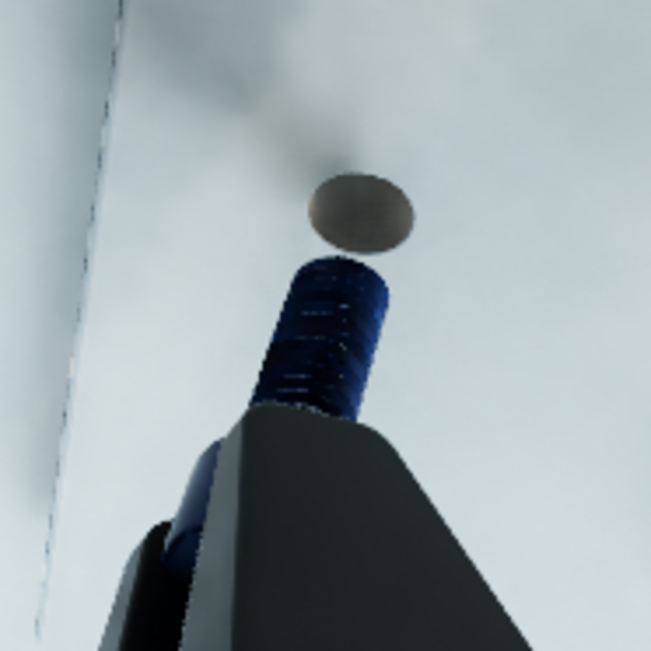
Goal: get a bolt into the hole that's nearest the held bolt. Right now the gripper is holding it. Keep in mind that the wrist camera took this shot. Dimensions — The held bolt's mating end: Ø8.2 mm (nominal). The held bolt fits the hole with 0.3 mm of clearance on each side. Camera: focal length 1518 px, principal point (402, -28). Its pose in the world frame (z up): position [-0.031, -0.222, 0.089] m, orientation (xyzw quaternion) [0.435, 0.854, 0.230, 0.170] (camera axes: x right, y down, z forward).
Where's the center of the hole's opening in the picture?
(361, 215)
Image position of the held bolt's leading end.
(341, 290)
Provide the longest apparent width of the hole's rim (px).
105 px
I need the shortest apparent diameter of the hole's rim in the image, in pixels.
78 px
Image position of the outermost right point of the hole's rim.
(413, 224)
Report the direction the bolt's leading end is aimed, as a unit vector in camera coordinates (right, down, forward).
[0.19, -0.52, 0.83]
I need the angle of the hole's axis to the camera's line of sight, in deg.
42 degrees
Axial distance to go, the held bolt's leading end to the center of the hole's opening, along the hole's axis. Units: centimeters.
0.68 cm
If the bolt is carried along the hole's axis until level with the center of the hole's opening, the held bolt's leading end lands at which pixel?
(351, 233)
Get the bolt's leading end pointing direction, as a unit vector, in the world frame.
[-0.05, 0.09, -1.00]
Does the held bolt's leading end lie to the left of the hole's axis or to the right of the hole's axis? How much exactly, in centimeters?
Left, 0.06 cm
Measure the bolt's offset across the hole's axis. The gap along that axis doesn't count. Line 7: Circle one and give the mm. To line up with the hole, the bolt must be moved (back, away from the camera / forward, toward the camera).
Forward, toward the camera, 2.3 mm
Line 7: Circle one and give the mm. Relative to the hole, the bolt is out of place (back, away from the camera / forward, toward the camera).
Back, away from the camera, 2.3 mm
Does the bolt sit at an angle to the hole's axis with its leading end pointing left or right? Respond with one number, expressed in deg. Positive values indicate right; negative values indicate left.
6
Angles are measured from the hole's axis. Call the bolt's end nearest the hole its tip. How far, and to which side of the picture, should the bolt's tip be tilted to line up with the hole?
6° to the left
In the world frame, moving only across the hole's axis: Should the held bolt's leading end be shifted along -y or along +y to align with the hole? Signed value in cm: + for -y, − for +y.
0.05
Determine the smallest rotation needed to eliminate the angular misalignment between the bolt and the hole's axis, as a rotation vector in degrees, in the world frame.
[-5, -3, 0]
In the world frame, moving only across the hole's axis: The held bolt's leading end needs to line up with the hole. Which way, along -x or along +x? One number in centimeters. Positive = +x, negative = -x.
-0.23
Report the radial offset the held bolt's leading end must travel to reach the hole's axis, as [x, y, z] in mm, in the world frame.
[-2.3, -0.5, 0.0]
